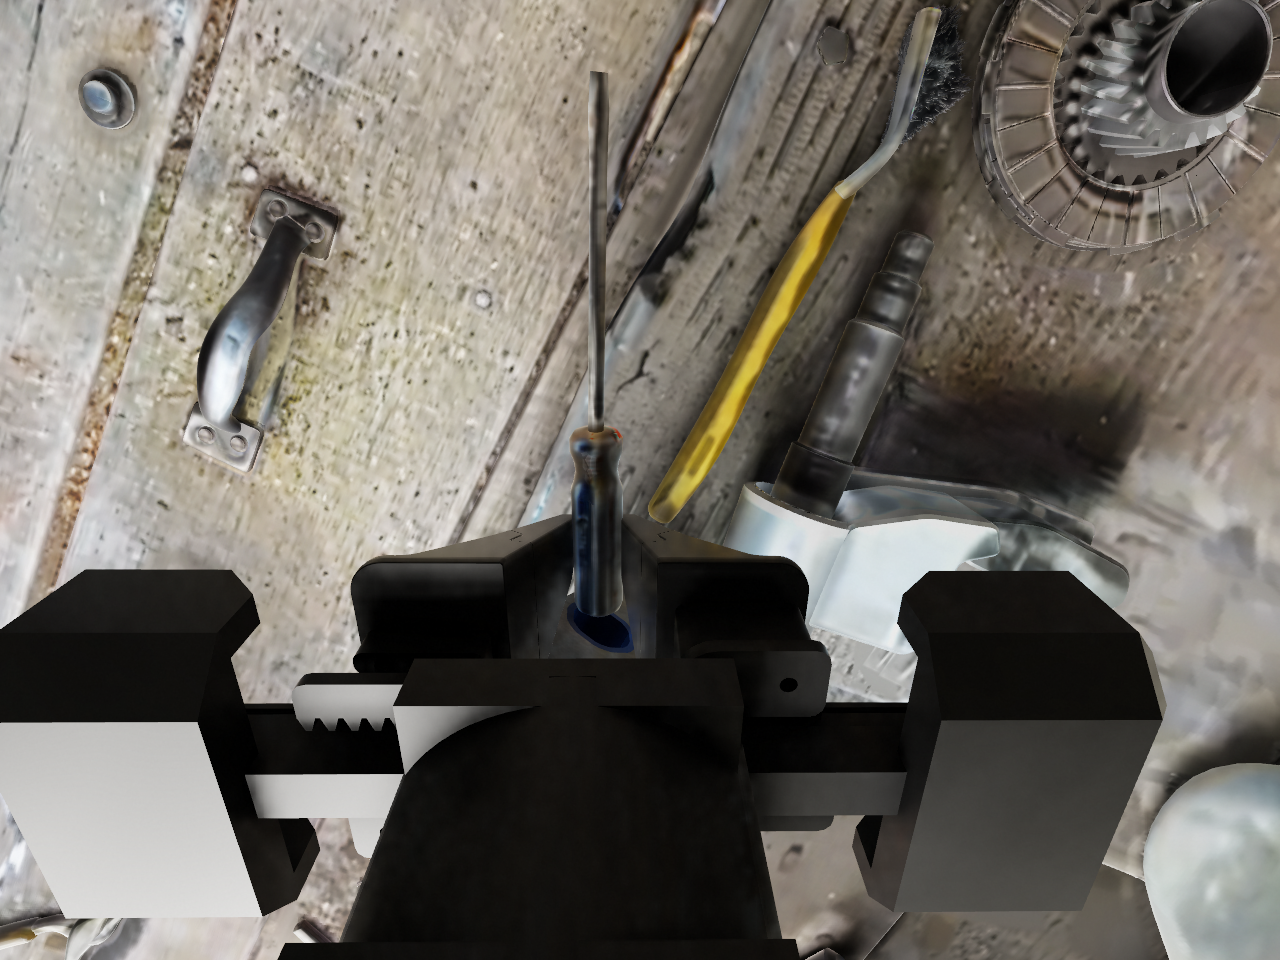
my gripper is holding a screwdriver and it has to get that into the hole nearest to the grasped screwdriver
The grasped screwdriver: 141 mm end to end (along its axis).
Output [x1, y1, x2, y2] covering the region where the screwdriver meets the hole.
[540, 450, 810, 720]
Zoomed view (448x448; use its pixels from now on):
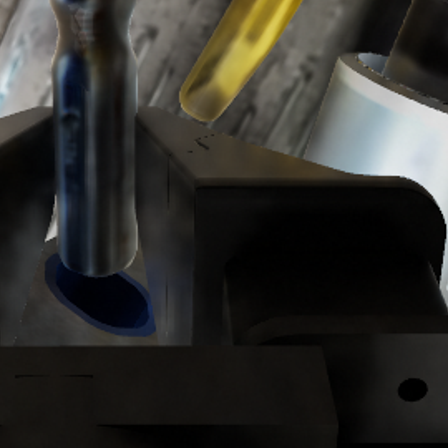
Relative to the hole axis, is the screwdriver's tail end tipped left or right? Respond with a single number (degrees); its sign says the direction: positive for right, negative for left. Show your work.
Leading end at [97, 264]
30 mm back along its center line: [96, 115]
If it were straight, that would be at [174, 127]
The difference has a component of 72.5 px left
At about 5.76 px/mm, that's 72.5 / 5.76 = 12.6 mm
Its tail end leans asin(12.6 / 30) = 25° that way, so its leading end points right
Answer: -25
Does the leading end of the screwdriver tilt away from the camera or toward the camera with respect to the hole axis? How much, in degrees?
11° away
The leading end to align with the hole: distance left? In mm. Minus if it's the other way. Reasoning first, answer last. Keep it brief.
Leading end at [97, 264], hole at [102, 292]
Gap along the axis ≈ 5.0 mm
Pushed straight in, it lands at [85, 286]
Its miss has a component of 18.4 px left
Scale that way ≈ 5.45 px/mm
Offset = 18.4 / 5.45 = 3.4 mm
Answer: -3.4
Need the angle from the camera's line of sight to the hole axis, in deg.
63
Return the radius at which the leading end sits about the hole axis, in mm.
3.6
